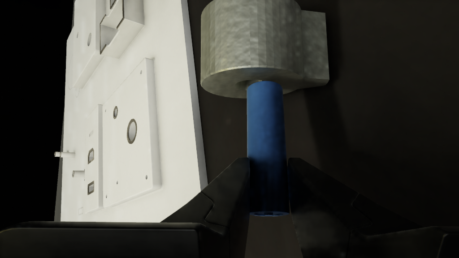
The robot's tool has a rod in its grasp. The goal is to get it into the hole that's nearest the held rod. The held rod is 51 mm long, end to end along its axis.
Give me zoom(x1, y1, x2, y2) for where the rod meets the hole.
zoom(150, 70, 320, 240)
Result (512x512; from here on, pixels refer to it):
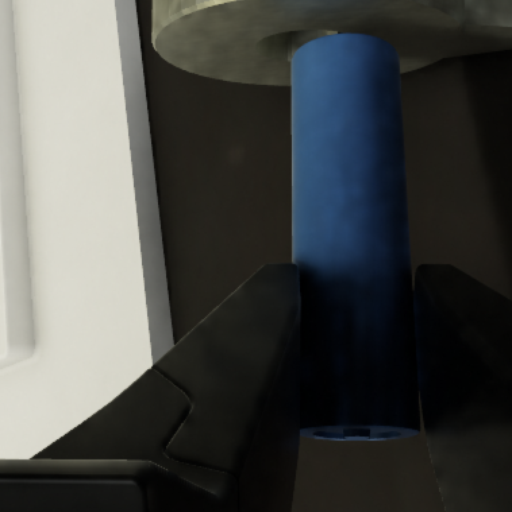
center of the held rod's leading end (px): [344, 54]
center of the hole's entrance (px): [307, 46]
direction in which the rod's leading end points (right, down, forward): [0.01, -0.93, 0.37]
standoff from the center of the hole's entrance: 3.5 mm
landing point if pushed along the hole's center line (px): [343, 29]
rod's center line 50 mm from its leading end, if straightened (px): [354, 433]
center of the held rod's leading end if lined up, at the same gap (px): [307, 70]

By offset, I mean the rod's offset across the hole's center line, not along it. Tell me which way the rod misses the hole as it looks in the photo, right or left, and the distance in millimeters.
Right, 5.2 millimeters

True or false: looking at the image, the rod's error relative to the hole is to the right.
True

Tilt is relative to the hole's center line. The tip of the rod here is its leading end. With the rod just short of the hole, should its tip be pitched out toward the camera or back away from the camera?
Out toward the camera

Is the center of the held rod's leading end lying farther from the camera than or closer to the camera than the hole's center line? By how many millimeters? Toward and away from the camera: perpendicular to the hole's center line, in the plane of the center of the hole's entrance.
closer, 7.4 mm

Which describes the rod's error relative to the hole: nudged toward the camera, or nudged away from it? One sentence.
It's nudged toward the camera.
